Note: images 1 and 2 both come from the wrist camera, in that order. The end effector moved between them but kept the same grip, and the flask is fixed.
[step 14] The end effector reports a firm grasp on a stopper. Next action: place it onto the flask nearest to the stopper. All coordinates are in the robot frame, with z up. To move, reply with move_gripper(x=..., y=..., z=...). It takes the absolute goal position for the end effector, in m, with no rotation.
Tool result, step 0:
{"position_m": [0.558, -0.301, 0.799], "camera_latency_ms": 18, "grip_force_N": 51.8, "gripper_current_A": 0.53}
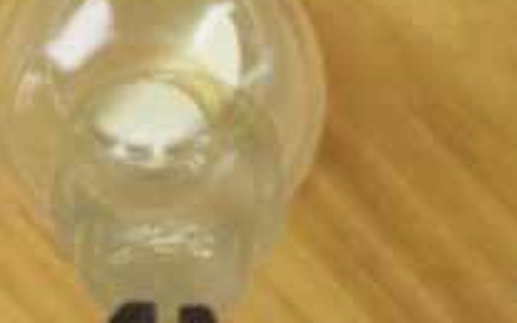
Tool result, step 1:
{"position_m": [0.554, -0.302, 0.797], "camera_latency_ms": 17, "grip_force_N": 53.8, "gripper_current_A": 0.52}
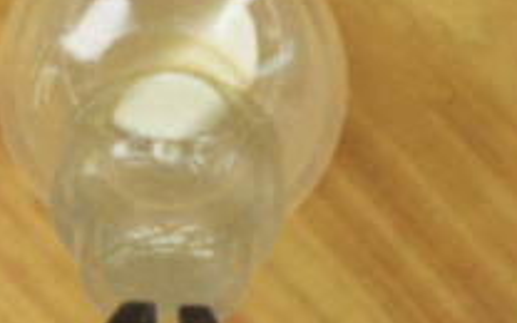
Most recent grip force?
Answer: 53.8 N
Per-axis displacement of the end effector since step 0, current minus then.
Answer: [-0.004, -0.001, -0.002]
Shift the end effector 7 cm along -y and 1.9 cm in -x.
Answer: move_gripper(x=0.535, y=-0.372, z=0.797)
